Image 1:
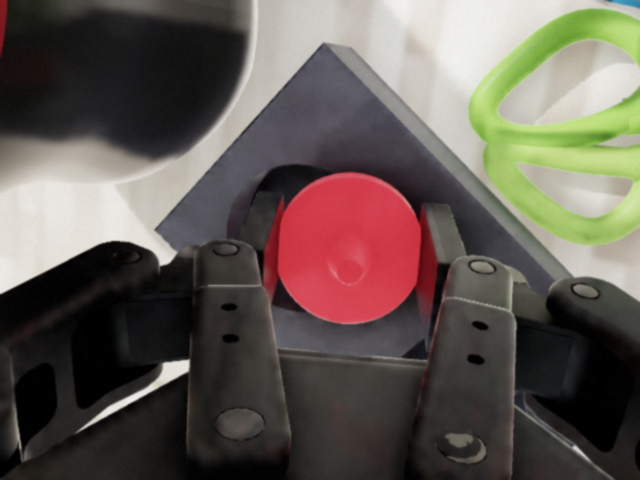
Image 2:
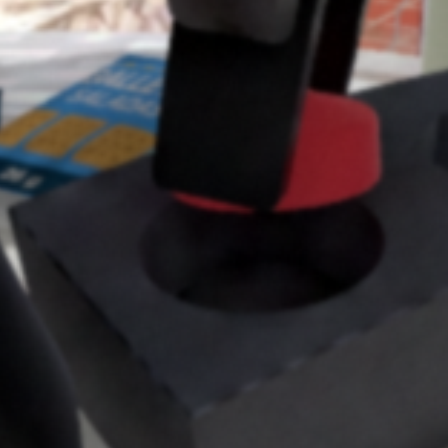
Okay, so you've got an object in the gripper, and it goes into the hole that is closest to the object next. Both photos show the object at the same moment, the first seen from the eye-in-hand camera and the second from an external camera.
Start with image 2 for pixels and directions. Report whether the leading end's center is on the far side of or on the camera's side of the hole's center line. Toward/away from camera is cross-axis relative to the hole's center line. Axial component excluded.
Far side
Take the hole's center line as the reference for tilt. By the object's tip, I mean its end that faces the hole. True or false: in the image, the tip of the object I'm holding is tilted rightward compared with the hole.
True
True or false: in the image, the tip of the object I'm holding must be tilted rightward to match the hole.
False
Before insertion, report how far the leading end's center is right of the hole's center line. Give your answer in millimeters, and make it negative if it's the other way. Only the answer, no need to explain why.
3
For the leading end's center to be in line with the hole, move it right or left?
Left
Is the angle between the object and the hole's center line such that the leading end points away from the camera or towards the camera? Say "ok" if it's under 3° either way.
Towards
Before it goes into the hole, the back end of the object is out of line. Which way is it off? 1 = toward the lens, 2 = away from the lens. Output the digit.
2
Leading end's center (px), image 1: [348, 244]
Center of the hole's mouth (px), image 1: [298, 240]
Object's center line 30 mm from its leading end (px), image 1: [349, 269]
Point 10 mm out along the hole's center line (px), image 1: [289, 249]
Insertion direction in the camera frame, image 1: [0.22, -0.24, 0.94]
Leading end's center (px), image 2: [274, 176]
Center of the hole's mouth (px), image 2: [261, 237]
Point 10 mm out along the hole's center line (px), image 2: [259, 187]
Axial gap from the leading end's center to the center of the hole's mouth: 4 mm
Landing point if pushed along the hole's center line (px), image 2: [275, 194]
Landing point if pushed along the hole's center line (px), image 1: [351, 241]
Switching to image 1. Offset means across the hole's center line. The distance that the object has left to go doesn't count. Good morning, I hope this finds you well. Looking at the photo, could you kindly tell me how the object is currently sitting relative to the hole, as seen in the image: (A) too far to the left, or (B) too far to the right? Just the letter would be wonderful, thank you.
B
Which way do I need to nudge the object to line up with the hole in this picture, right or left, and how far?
Left, 15 mm
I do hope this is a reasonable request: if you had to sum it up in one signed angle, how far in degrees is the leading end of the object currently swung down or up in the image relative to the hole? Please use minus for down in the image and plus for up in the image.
-4°
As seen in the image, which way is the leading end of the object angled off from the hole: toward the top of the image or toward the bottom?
bottom
